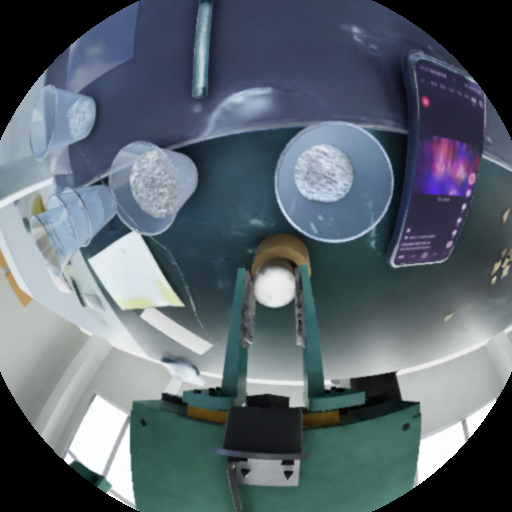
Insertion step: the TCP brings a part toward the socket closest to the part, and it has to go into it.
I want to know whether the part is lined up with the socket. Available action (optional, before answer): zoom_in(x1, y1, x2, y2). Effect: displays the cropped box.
zoom_in(220, 240, 320, 340)
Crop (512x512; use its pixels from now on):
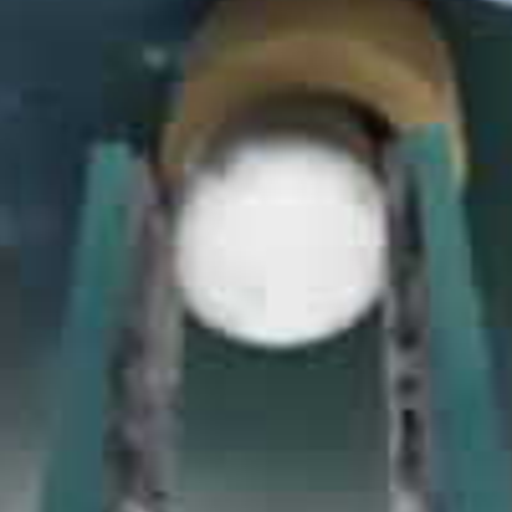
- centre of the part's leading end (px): (282, 179)
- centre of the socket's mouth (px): (311, 172)
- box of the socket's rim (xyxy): [214, 88, 408, 247]
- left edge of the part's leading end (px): (187, 169)
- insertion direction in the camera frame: [0.16, -0.50, 0.85]
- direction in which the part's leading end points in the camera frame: [0.12, -0.31, 0.94]
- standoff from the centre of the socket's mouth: 4 mm
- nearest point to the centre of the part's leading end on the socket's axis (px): (309, 190)
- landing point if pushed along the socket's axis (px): (284, 161)
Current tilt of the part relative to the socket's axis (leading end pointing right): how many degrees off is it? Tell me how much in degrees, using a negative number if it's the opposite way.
-2
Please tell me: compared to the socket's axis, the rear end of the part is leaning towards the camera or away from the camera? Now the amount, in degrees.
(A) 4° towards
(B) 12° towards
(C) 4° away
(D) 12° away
B
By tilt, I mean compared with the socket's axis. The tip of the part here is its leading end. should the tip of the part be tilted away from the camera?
no
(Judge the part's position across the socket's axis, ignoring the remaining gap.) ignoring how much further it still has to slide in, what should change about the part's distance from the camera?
make it farther
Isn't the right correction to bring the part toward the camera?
No
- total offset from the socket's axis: 4 mm
